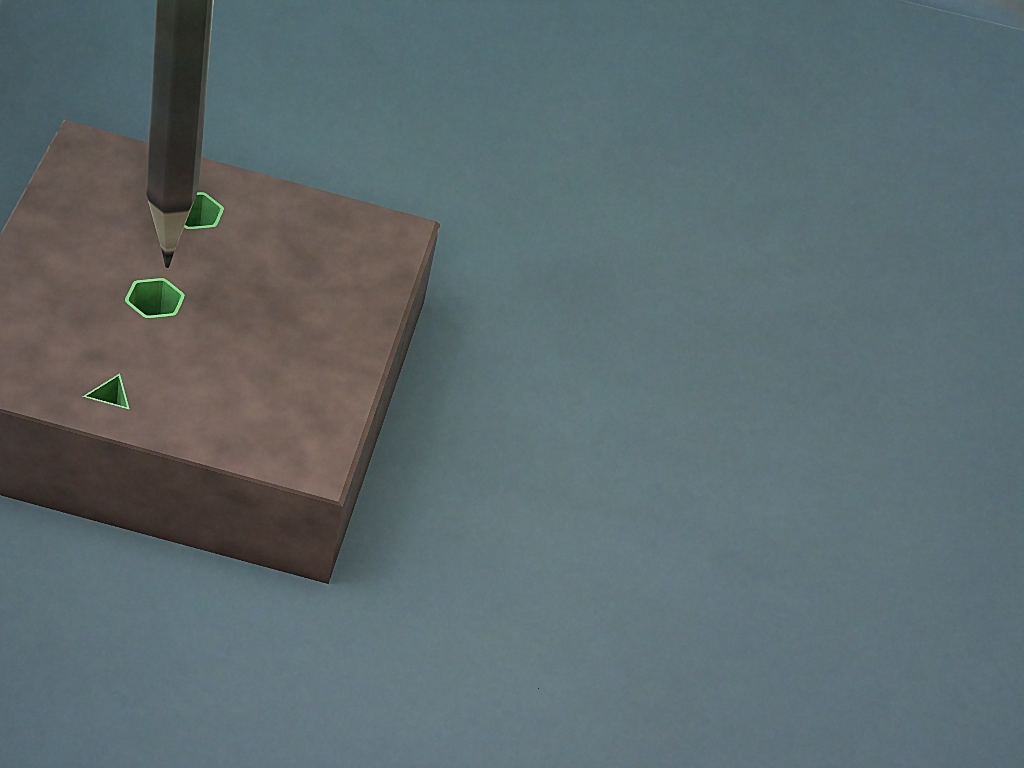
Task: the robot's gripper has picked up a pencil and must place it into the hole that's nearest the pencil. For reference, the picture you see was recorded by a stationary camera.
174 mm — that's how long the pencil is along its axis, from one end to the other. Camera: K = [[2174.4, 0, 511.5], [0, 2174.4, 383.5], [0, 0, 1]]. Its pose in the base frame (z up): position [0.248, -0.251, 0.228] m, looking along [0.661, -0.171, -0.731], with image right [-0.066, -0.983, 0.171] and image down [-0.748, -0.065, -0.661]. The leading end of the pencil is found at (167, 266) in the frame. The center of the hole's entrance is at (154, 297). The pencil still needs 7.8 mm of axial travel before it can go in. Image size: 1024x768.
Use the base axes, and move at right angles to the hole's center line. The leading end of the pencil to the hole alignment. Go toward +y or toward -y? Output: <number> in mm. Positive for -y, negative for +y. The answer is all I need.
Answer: -1.4

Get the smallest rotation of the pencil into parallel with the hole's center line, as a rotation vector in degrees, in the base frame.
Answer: [0, 0, 0]

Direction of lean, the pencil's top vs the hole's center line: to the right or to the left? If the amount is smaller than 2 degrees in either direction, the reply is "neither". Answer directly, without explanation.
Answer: neither

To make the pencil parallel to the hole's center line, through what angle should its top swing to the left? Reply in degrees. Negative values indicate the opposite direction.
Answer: 0

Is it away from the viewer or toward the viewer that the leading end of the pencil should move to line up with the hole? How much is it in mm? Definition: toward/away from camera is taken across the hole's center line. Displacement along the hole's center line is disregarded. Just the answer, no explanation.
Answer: Away, 1.1 mm

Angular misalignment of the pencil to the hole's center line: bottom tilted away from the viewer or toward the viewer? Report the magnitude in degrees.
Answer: 0 degrees

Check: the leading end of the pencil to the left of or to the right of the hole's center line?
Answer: Right

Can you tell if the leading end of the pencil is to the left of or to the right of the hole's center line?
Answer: Right

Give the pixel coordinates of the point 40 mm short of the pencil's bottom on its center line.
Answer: (181, 51)

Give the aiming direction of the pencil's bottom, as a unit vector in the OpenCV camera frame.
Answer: [-0.16, 0.66, 0.73]

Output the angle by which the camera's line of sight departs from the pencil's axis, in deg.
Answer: 44 degrees

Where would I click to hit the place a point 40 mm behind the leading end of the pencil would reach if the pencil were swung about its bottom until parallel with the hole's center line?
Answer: (184, 50)

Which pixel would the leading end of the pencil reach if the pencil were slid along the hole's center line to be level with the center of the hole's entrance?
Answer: (164, 303)
